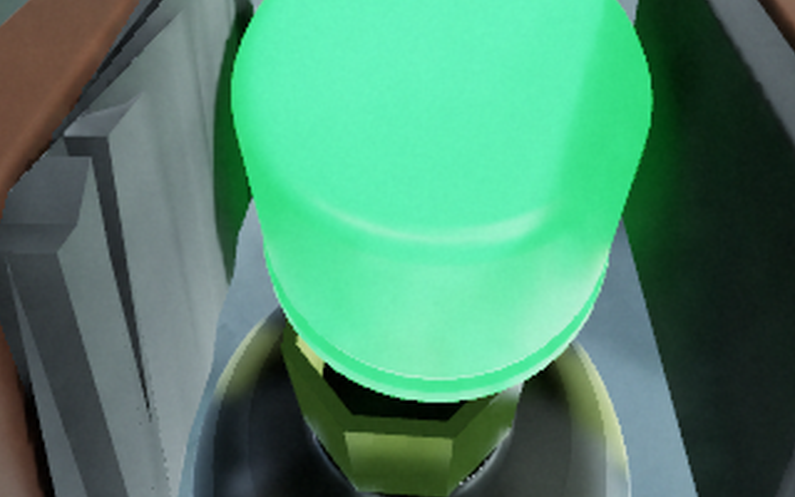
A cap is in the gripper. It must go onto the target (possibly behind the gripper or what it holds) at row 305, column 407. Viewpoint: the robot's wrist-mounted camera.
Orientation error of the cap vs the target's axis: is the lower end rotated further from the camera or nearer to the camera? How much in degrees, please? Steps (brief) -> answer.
Lower end at (435, 225)
20 mm back along its center line: (439, 97)
If it were straight, that would be at (440, 89)
The difference has a component of 7.6 px nearer to the camera
At about 11.05 px/mm, that's 7.6 / 11.05 = 0.7 mm
Its back end leans asin(0.7 / 20) = 2° that way, so its lower end points further from the camera
Answer: 2° further

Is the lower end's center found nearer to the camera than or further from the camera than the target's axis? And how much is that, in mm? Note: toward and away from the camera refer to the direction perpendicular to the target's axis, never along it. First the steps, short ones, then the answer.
Lower end at (435, 225), target at (407, 305)
Gap along the axis ≈ 10.4 mm
Pushed straight on, it lands at (433, 276)
Its miss has a component of 29.3 px further from the camera
Scale that way ≈ 9.76 px/mm
Offset = 29.3 / 9.76 = 3.0 mm
Answer: 3.0 mm further

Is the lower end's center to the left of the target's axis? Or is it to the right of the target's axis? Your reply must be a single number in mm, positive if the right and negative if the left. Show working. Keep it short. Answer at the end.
Lower end at (435, 225), target at (407, 305)
Gap along the axis ≈ 10.4 mm
Pushed straight on, it lands at (433, 276)
Its miss has a component of 25.8 px to the right
Scale that way ≈ 10.16 px/mm
Offset = 25.8 / 10.16 = 2.5 mm
Answer: 2.5

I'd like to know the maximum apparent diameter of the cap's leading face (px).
338

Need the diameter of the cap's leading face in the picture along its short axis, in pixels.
312

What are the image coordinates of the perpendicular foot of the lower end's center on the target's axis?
(406, 255)
